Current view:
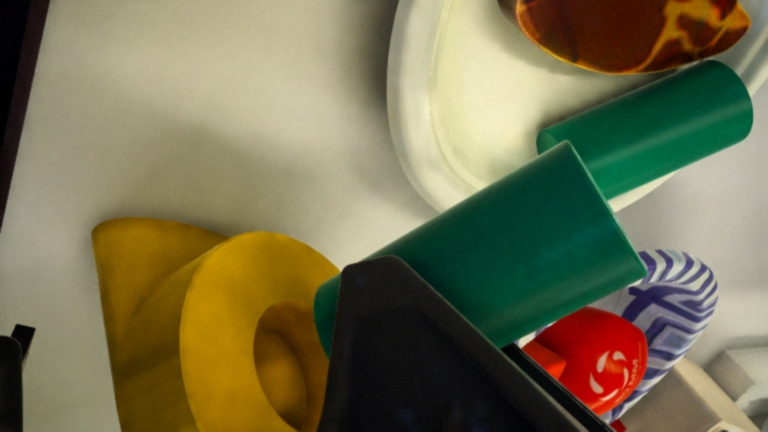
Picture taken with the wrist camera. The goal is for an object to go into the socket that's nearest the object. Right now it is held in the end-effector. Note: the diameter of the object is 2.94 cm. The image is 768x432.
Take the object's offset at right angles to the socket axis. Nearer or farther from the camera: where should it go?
farther
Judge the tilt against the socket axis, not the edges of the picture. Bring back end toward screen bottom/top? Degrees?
Toward screen bottom, 4°
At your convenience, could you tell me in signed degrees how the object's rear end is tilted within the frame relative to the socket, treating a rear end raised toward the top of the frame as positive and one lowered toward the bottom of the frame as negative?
+4°
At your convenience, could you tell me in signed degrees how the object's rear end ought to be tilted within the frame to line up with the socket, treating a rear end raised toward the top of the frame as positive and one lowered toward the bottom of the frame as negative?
-4°
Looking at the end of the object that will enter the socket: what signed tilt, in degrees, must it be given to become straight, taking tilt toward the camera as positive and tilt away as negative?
-10°
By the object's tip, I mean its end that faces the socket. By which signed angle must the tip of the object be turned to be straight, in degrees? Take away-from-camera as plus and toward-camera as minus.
+10°
